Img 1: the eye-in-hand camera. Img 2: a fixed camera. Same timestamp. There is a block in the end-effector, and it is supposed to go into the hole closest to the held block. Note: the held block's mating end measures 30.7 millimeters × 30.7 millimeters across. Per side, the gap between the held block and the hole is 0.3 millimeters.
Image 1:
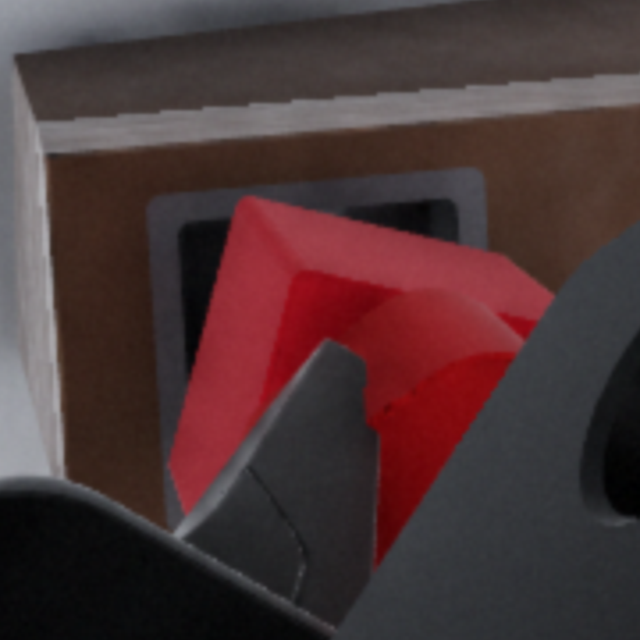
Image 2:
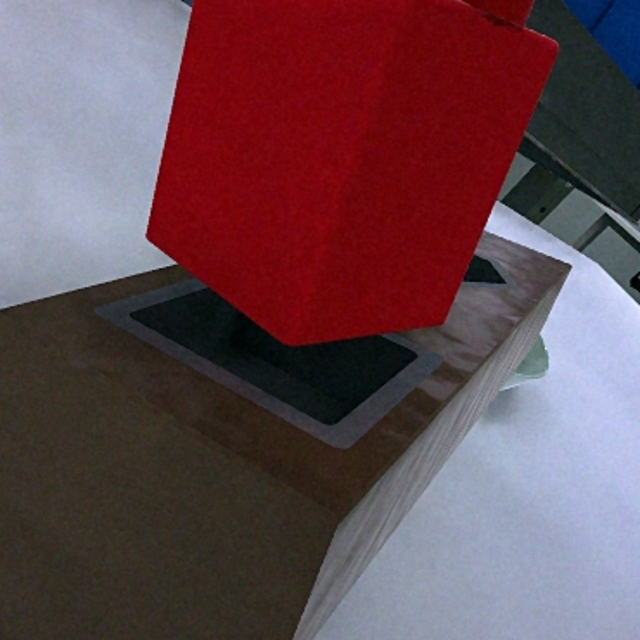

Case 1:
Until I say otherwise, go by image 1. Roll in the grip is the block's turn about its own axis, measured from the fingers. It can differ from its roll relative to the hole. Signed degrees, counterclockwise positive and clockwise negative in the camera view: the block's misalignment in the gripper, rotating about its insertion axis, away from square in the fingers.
18°
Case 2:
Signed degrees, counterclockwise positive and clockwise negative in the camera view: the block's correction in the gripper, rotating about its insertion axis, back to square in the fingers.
-18°
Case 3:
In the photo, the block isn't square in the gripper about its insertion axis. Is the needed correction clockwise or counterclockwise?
Clockwise
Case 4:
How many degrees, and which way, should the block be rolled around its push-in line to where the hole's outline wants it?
18° counterclockwise.
